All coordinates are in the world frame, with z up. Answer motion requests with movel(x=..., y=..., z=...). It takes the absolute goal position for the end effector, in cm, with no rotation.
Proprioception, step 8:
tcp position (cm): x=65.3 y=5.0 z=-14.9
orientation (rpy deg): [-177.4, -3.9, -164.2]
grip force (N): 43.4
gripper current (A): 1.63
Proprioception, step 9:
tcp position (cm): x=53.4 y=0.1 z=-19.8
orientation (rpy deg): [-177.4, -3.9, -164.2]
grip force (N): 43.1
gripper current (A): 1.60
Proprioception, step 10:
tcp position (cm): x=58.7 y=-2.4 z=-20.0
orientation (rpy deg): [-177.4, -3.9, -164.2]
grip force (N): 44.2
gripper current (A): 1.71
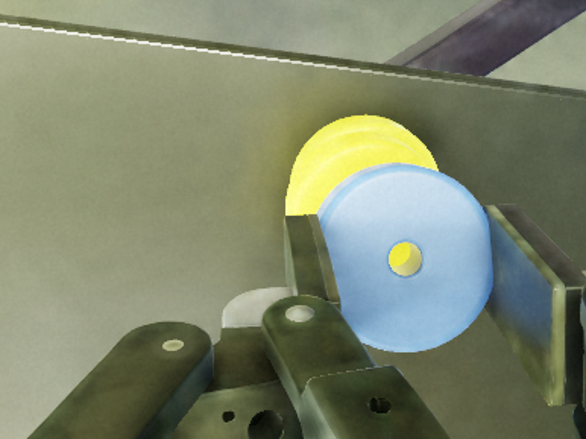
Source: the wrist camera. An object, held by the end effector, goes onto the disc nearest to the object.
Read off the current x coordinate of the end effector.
58.7

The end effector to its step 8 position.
movel(x=65.3, y=5.0, z=-14.9)

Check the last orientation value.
[-177.4, -3.9, -164.2]
